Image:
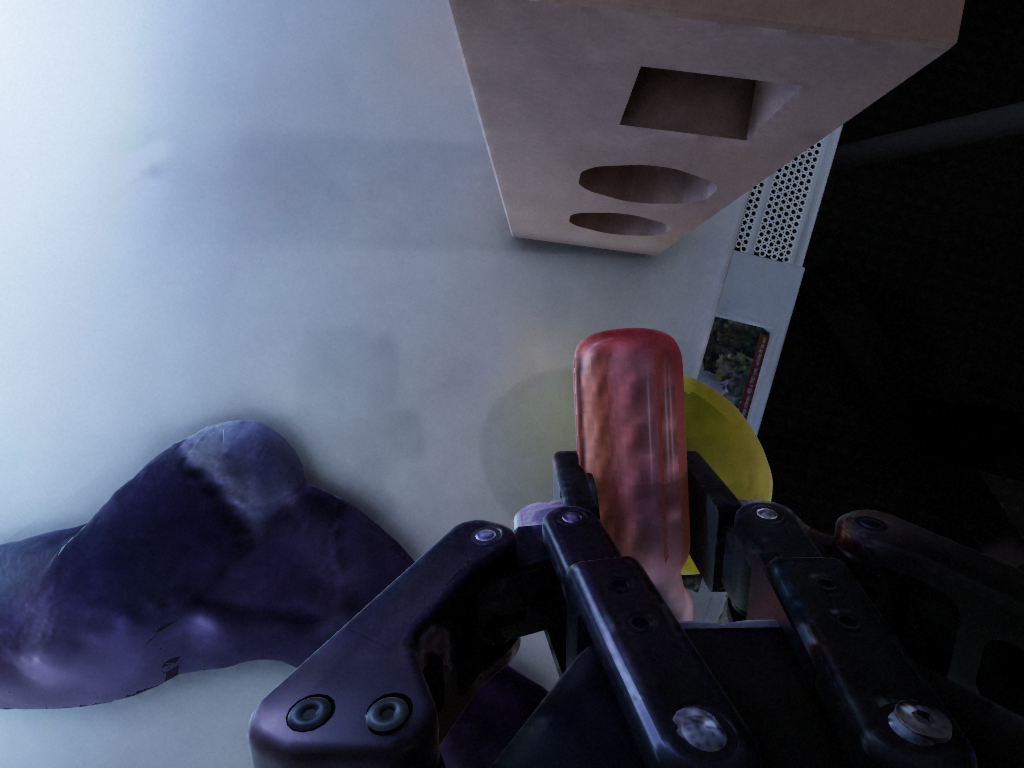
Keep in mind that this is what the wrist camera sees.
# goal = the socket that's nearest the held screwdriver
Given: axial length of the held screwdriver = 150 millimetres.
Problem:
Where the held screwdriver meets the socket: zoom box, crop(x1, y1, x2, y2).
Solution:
crop(390, 100, 900, 610)
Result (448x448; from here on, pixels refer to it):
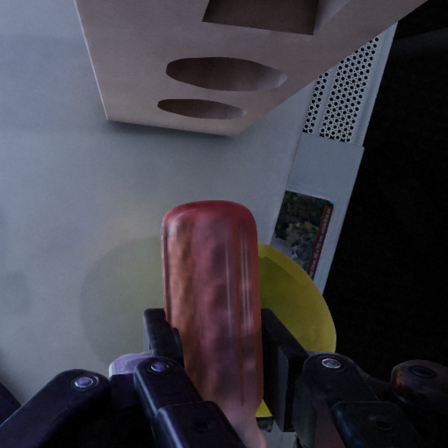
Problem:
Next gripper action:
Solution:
Swing the held screwdriver's rear end 11° left and 2° farther from the camera, pivoting on its leading end. Shift the held screwdriver 8 mm closer to the camera. Then guide it straight in.
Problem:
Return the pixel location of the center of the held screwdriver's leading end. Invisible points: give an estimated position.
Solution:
(206, 200)
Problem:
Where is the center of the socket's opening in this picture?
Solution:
(224, 75)
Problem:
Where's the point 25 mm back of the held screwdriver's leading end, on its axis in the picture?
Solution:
(210, 283)
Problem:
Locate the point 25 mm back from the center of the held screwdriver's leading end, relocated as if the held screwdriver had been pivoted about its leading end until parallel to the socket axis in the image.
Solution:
(193, 281)
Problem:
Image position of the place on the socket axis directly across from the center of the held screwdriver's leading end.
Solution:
(205, 199)
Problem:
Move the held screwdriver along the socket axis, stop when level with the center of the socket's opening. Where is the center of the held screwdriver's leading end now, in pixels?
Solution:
(224, 83)
